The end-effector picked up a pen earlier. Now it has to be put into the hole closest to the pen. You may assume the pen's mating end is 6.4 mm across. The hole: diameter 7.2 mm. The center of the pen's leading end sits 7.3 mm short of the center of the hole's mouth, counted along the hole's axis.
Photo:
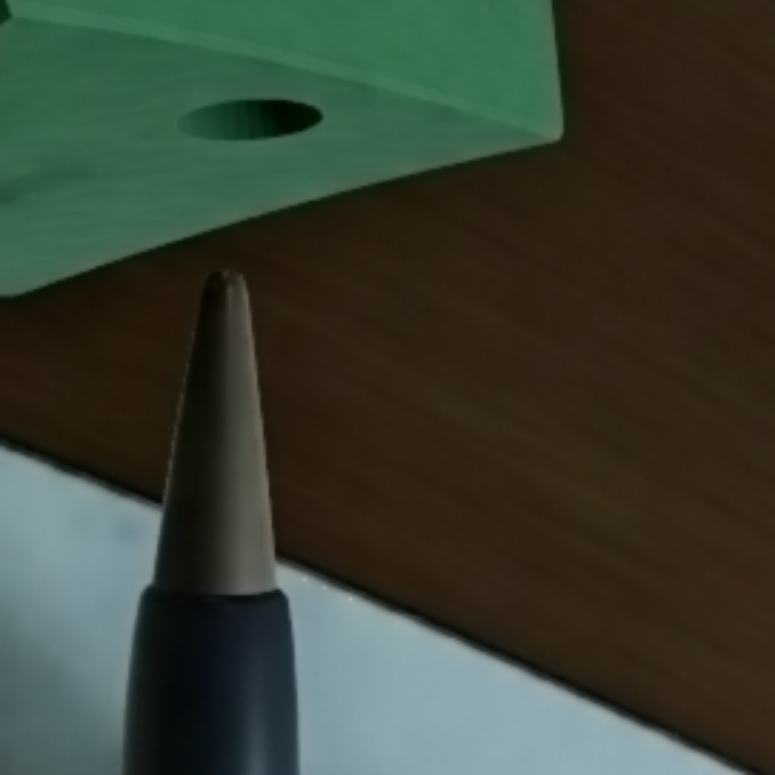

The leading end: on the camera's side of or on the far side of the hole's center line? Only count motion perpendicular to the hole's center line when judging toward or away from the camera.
Far side

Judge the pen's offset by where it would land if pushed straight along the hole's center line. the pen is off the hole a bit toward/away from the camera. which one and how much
away, 2.5 mm

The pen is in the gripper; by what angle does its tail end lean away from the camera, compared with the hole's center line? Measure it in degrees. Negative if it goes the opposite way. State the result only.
1

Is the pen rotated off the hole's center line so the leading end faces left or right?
Right

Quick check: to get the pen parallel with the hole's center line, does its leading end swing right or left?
Left
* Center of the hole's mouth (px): [249, 121]
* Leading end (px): [225, 269]
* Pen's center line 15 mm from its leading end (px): [211, 556]
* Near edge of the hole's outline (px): [248, 99]
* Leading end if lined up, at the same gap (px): [257, 260]
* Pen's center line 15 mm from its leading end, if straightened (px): [244, 556]
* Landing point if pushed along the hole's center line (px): [218, 136]
